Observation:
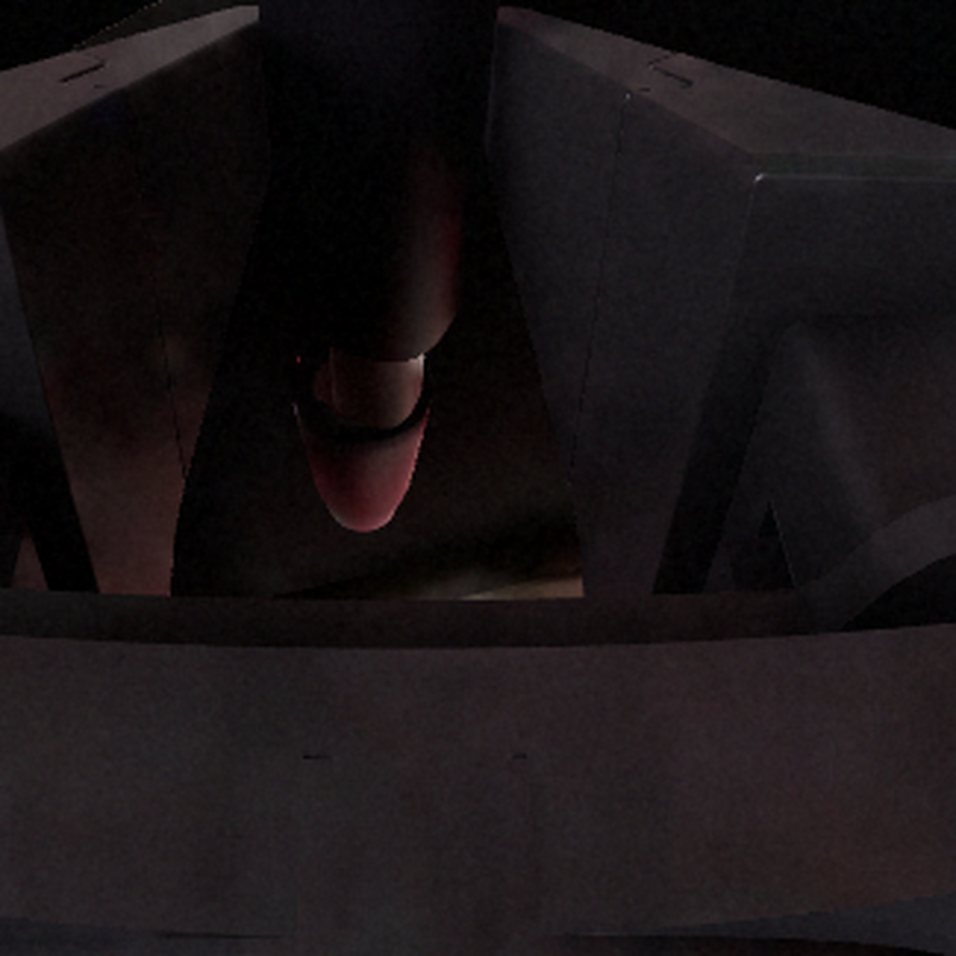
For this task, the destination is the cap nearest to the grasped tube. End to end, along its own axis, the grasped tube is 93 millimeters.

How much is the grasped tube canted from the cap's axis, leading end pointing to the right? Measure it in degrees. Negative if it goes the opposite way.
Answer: 1
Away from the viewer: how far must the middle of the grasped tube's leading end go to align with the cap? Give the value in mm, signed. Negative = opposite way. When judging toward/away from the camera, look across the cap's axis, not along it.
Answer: 3
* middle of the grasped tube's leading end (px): [377, 397]
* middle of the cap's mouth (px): [361, 383]
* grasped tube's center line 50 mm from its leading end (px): [377, 99]
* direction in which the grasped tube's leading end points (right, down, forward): [-0.01, 0.68, 0.73]
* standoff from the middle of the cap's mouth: 1 mm
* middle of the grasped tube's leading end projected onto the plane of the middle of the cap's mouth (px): [377, 402]
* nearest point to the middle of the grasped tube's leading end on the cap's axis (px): [361, 377]
